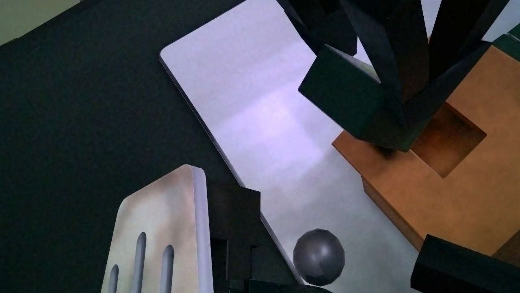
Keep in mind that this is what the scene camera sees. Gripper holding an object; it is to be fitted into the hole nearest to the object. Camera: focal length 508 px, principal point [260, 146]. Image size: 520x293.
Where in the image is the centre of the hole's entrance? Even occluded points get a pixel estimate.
[428, 127]
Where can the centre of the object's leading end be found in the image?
[391, 109]
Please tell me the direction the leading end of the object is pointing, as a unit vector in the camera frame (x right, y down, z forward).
[0.73, 0.17, 0.67]
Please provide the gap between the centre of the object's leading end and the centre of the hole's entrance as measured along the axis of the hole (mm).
13
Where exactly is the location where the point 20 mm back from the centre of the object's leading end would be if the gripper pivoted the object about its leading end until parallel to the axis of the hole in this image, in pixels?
[371, 91]
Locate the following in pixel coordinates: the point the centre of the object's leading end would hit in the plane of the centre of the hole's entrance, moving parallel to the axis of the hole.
[404, 120]
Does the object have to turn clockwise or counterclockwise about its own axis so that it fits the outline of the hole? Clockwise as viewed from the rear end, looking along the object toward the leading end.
Clockwise
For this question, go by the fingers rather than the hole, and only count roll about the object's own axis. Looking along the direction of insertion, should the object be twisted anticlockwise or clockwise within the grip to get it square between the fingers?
clockwise
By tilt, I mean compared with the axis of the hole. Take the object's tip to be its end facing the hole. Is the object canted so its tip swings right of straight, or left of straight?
Right
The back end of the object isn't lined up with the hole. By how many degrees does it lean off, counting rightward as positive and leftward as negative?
-11°
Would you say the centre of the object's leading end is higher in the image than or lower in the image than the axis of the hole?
Higher
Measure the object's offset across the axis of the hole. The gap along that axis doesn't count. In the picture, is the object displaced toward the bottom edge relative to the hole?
No
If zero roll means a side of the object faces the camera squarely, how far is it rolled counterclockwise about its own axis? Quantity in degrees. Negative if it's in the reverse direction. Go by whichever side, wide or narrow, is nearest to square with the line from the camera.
-12
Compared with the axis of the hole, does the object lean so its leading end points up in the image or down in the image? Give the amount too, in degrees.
5 degrees up
